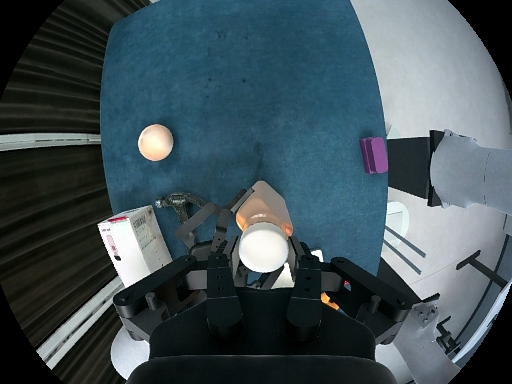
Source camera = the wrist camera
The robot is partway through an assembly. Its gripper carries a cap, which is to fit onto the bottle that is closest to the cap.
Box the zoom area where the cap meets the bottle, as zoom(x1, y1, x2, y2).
zoom(200, 180, 300, 280)
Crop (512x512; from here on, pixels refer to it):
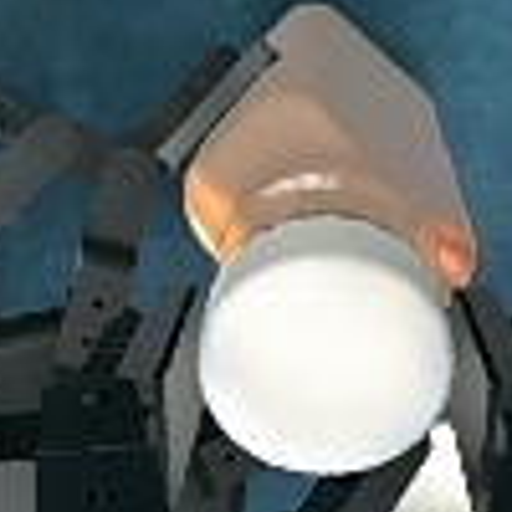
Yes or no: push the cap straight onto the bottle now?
Yes. It's lined up and straight, so push it straight on.
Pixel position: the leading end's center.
(326, 327)
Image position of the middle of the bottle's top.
(326, 299)
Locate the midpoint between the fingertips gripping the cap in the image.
(325, 355)
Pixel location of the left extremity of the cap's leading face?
(205, 320)
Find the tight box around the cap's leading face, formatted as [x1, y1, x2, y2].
[205, 215, 446, 425]
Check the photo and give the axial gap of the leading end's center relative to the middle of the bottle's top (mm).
10 mm
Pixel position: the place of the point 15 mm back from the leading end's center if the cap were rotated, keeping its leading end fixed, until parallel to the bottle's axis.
(324, 371)
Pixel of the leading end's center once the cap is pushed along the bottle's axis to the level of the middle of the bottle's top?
(328, 300)
